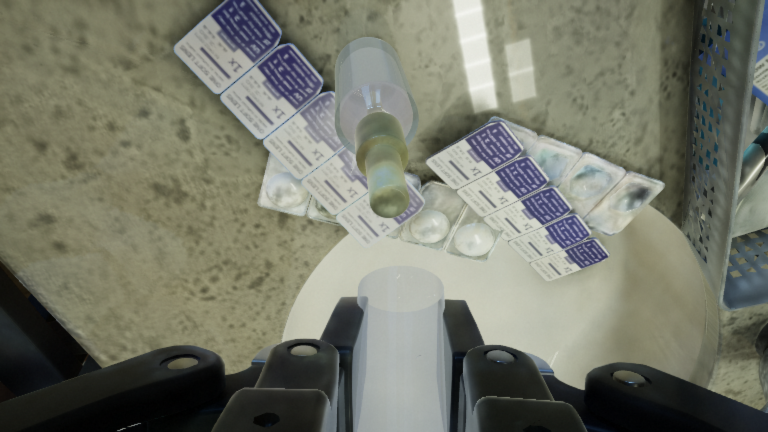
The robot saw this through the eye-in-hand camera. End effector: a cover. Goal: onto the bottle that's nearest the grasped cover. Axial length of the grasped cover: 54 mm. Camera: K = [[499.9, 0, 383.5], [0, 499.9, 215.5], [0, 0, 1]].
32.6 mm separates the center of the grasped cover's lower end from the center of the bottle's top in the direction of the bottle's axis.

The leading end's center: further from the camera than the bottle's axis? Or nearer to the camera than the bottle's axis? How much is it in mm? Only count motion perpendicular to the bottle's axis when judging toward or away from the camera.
5 mm further
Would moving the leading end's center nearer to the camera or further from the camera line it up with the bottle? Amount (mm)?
5 mm nearer
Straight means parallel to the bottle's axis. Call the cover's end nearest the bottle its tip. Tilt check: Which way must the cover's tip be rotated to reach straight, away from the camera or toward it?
The tip must be rotated 14° away from the camera.
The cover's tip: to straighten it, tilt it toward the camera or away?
Away, by 14°.
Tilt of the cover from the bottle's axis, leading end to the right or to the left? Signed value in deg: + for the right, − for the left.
7
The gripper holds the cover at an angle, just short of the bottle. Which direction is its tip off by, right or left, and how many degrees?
Right, 7 degrees
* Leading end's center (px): x=400, y=290
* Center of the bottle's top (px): x=390, y=203
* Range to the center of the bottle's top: 14.8 cm
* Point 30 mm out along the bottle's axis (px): x=399, y=267
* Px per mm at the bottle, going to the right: 3.4
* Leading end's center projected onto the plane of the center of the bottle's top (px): x=390, y=217
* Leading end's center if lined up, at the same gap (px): x=401, y=274
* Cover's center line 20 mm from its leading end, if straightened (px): x=410, y=353
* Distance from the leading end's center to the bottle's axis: 5 mm
